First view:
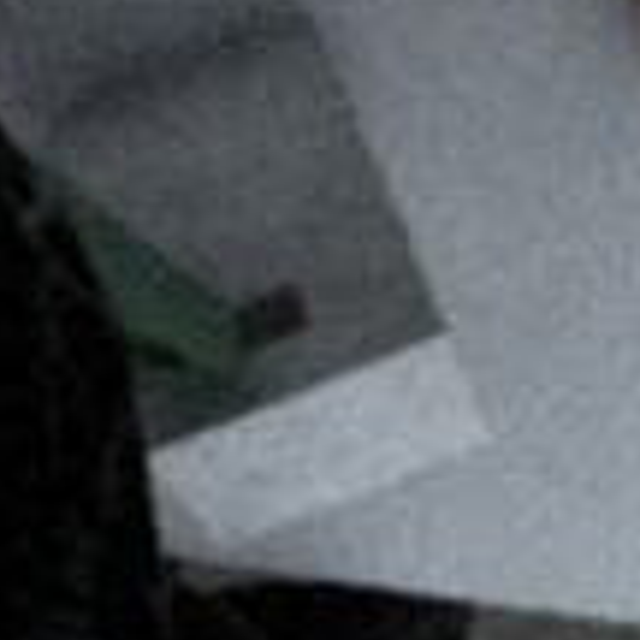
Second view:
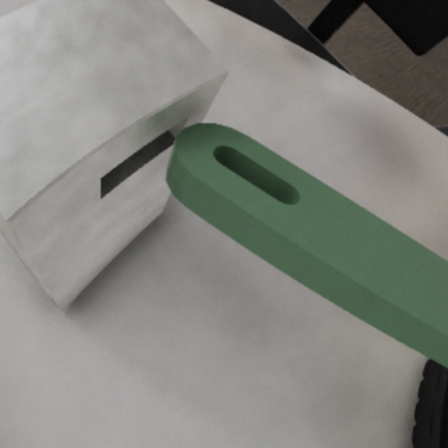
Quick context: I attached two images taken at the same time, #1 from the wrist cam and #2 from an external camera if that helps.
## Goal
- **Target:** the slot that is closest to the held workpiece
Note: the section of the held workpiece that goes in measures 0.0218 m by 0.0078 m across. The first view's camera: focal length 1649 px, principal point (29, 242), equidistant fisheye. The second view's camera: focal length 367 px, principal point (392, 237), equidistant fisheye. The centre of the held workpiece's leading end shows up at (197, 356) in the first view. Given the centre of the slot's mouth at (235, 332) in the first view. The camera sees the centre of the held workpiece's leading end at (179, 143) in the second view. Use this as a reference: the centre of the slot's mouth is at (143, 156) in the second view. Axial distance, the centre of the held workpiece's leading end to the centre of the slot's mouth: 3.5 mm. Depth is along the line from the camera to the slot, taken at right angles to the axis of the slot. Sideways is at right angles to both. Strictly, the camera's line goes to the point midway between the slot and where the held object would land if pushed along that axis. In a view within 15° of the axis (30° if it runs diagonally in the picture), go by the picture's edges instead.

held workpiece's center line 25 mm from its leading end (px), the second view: (278, 207)
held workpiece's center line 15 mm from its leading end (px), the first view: (155, 332)
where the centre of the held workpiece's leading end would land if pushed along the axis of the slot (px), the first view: (204, 366)
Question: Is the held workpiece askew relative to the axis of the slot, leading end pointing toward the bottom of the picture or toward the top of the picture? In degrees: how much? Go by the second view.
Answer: 13.0° down
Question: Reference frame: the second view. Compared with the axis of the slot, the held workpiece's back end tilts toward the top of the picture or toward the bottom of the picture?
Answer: up
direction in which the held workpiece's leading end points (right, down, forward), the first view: [0.49, 0.29, 0.82]
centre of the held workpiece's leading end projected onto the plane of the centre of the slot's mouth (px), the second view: (169, 131)
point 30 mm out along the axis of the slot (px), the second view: (241, 261)
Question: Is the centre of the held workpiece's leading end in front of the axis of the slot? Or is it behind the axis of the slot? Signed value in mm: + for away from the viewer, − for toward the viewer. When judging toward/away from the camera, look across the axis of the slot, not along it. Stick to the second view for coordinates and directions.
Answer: -0.1
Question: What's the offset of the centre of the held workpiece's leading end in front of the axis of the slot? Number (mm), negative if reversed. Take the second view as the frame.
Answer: 0.1
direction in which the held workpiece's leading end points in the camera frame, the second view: [-0.81, -0.52, -0.26]
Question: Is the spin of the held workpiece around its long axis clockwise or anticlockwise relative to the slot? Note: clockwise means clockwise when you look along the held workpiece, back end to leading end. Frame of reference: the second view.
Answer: clockwise
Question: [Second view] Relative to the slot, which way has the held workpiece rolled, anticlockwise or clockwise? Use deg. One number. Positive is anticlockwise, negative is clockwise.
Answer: -17.0
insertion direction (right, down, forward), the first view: [0.41, 0.51, 0.75]
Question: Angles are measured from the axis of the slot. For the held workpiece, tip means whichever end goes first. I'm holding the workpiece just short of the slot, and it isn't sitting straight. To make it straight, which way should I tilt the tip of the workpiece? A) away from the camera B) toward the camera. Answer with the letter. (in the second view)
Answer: B
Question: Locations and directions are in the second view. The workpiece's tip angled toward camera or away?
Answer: away
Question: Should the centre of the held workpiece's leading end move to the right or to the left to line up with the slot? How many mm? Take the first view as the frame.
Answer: 7.1 mm right
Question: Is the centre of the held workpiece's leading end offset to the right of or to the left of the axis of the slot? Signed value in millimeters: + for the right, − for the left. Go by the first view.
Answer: -7.1
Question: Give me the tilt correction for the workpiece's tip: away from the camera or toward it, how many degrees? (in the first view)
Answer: Toward the camera, 8.7°
